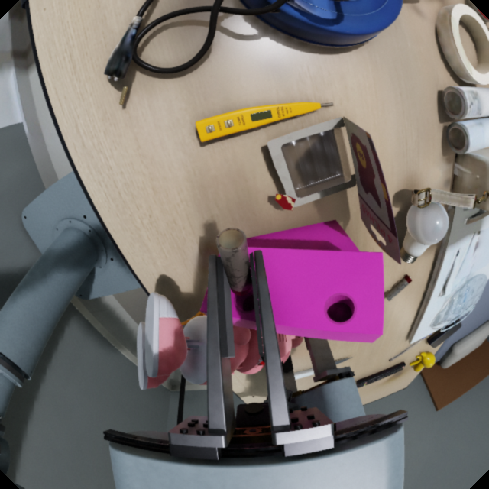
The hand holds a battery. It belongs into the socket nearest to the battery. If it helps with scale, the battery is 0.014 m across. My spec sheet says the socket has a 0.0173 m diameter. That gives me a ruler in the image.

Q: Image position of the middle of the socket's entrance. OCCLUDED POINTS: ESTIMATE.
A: (248, 299)
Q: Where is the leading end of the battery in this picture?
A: (241, 286)
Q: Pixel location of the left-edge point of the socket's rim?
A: (235, 300)
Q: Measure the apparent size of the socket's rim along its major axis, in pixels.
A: 26
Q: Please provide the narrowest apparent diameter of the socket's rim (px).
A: 23
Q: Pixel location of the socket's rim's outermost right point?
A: (260, 297)
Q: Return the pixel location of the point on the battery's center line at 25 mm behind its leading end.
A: (237, 267)
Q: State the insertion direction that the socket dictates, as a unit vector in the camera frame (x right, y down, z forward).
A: [0.32, 0.54, 0.78]
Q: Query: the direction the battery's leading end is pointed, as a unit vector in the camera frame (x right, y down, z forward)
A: [0.09, 0.59, 0.80]
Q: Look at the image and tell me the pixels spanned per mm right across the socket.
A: 1.4
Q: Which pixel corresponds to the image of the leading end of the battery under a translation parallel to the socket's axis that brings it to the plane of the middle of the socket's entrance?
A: (246, 292)
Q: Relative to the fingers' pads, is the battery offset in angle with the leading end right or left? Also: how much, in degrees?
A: 0 degrees
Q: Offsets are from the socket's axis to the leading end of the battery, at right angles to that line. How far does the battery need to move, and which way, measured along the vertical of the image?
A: 5 mm toward the bottom
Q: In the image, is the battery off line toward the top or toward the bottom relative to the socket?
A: Toward the top
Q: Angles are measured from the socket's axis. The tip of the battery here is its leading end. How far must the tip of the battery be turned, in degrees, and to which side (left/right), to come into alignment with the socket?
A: 14 degrees, right
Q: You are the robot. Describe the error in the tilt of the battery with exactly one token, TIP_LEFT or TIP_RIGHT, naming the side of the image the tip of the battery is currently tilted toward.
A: TIP_LEFT
